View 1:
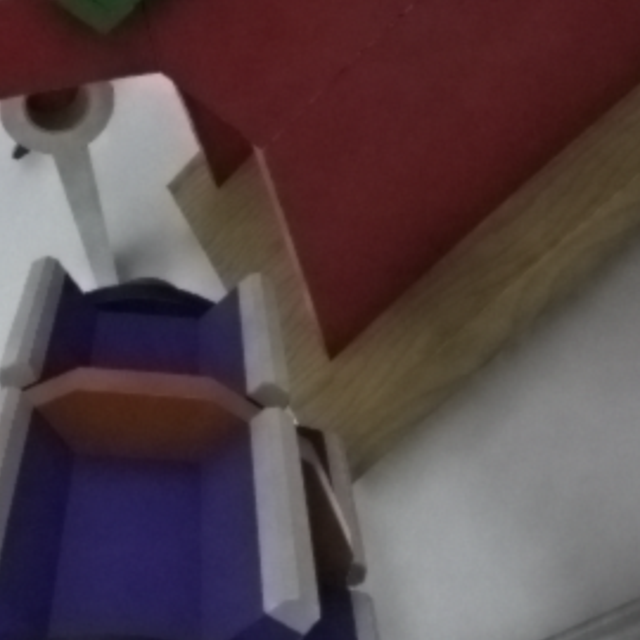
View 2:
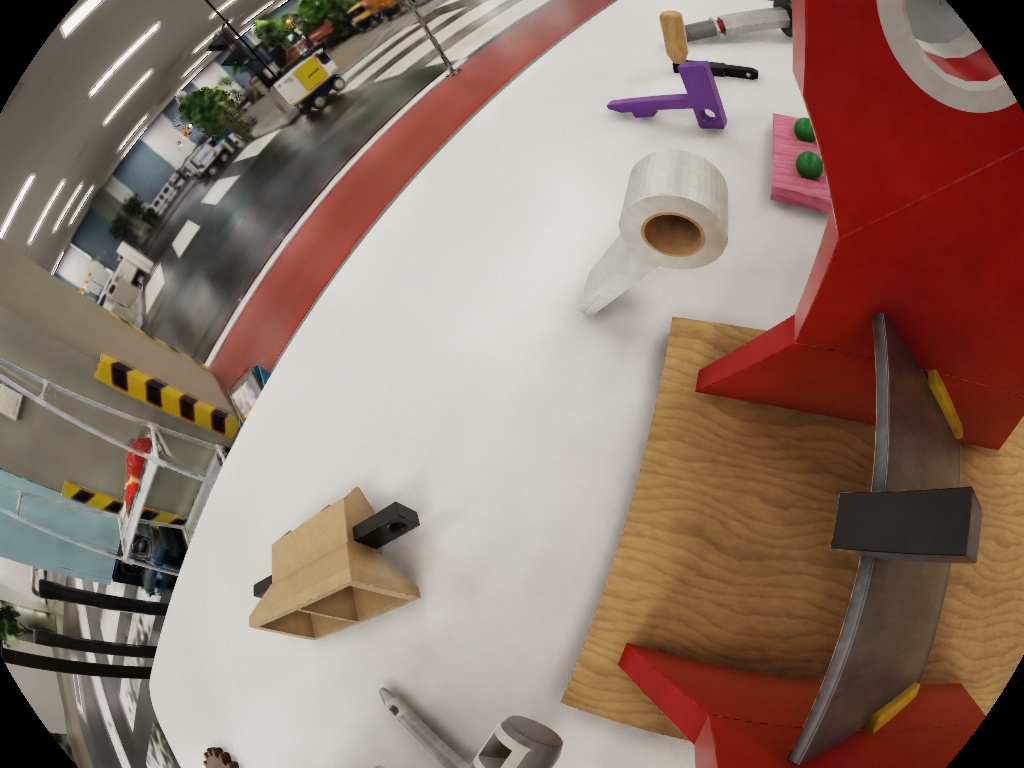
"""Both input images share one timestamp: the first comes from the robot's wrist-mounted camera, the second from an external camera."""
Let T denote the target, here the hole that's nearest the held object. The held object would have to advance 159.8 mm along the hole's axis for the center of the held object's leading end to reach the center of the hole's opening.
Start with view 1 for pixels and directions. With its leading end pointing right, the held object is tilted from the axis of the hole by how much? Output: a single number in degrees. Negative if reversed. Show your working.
Leading end at [148, 312]
50 mm back along its center line: [138, 436]
If it were straight, that would be at [203, 446]
The difference has a component of 56.3 px left
At about 5.78 px/mm, that's 56.3 / 5.78 = 9.7 mm
Its tail end leans asin(9.7 / 50) = 11° that way, so its leading end points right
So: 11
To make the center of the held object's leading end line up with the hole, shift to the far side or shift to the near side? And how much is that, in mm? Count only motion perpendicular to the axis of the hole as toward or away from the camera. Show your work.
View 1: leading end at [148, 312], hole at [56, 103]
View 2: leading end at [535, 730], hole at [672, 235]
Let g be the gap along the axis, d the offset away from view 1's camera, and s the offset to the right in view 1
s ≈ -0.2 mm
In view 1 it looks 48.9 mm out along the axis: 0.31 g + 0.95 d = 48.9
In view 2 it looks 117.9 mm out along the axis: 0.74 g + 0.62 d + 0.25 s = 117.9
Solving: g = 160.0 mm, d = -0.7 mm
So: 0.7 mm to the far side
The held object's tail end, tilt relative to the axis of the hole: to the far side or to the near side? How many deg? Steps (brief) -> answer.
Leading end at [148, 312]
50 mm back along its center line: [138, 436]
If it were straight, that would be at [203, 446]
The difference has a component of 28.1 px to the near side
At about 4.52 px/mm, that's 28.1 / 4.52 = 6.2 mm
Its tail end leans asin(6.2 / 50) = 7° that way, so its leading end points to the far side
So: 7° to the near side
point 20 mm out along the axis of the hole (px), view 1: [64, 120]
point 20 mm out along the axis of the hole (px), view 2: [666, 280]
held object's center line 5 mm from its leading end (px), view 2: [527, 743]
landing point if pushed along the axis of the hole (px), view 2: [673, 234]
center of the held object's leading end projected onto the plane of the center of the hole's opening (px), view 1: [55, 102]
